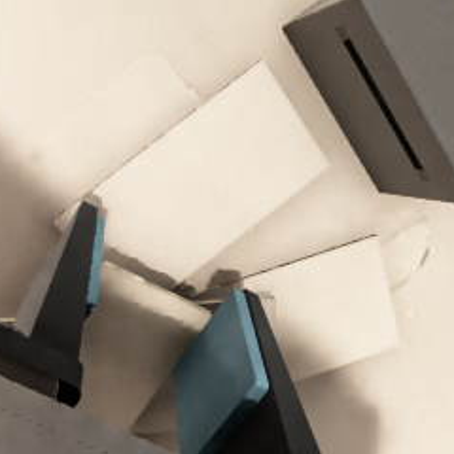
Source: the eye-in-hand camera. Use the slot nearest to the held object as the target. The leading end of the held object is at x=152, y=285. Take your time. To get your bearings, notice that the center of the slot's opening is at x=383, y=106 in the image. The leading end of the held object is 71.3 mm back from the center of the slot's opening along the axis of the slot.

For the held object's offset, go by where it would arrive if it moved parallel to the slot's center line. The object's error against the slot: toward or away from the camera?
Away

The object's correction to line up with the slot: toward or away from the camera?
Toward

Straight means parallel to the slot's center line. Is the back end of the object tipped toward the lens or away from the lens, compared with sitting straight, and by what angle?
Away from the lens, 22°

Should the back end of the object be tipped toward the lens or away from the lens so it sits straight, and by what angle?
Toward the lens, 22°

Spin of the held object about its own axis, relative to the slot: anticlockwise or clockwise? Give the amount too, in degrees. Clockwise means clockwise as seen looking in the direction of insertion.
Clockwise, 12°

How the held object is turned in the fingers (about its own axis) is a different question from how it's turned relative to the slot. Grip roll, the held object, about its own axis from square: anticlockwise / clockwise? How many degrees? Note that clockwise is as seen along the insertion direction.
Clockwise, 7°

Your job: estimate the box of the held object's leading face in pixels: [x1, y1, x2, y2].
[88, 252, 212, 315]

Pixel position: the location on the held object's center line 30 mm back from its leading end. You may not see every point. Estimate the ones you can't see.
x=90, y=375

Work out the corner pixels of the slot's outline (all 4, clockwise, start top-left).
x=342, y=41, x=349, y=38, x=423, y=169, x=415, y=169

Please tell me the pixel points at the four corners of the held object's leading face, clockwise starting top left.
x=88, y=252, x=210, y=311, x=212, y=315, x=89, y=256

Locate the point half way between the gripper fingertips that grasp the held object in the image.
x=142, y=298

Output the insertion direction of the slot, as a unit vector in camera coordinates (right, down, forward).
[0.80, -0.60, 0.06]

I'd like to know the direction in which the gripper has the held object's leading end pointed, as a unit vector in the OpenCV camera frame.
[0.54, -0.78, -0.31]

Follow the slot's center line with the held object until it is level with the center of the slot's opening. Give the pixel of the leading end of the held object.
x=380, y=114

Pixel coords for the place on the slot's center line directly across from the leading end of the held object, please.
x=150, y=281

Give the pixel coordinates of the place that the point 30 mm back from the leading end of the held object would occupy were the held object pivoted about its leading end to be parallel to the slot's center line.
x=53, y=359
